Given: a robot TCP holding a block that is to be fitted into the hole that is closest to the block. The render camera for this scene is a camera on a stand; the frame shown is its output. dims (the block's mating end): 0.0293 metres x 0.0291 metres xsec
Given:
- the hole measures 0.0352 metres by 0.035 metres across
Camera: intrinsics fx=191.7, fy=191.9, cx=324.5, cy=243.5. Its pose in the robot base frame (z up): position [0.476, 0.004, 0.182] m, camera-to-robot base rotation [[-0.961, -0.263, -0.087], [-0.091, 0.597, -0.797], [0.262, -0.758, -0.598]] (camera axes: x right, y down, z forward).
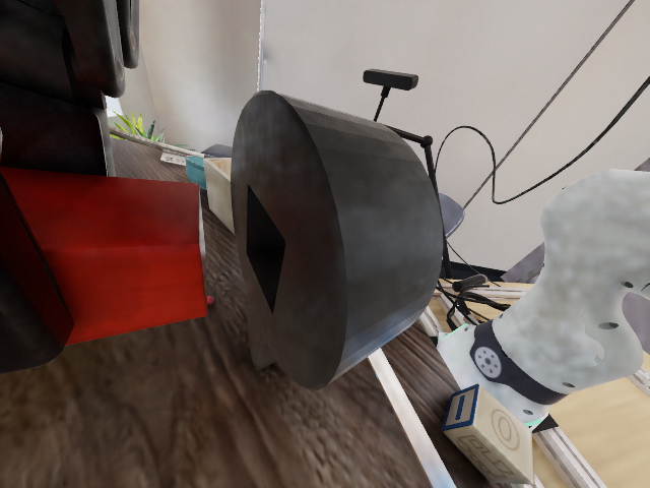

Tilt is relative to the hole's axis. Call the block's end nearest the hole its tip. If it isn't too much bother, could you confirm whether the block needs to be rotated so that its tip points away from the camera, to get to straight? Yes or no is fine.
Yes

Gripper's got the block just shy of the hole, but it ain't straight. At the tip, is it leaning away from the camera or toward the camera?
Toward

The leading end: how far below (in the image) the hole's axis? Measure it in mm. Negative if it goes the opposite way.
-3

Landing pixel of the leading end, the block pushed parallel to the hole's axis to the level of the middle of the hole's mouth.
[260, 240]

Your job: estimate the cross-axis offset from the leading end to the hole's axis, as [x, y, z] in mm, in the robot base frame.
[-0.2, 0.3, -4.0]

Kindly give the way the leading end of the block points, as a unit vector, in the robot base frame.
[-0.86, -0.52, -0.03]

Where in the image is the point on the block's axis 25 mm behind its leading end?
[80, 255]

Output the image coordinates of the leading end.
[203, 248]

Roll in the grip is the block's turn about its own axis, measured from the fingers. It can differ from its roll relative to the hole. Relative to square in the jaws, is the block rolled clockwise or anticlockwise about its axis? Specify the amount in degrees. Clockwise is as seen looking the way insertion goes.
0°

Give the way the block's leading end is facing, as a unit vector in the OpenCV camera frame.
[0.86, -0.06, 0.51]

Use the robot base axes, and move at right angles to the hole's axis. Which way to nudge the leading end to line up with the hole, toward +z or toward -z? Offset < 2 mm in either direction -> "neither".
-z

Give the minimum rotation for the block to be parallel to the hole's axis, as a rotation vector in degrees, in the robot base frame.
[-1, 2, 7]

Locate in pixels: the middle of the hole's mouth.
[260, 249]

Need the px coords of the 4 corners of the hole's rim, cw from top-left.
[247, 182], [286, 242], [272, 315], [246, 252]

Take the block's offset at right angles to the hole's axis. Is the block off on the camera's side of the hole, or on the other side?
the camera's side

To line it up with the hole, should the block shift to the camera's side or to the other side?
the other side

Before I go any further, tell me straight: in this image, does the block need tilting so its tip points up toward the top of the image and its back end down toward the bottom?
Yes

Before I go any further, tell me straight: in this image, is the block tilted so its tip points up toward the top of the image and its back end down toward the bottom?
No
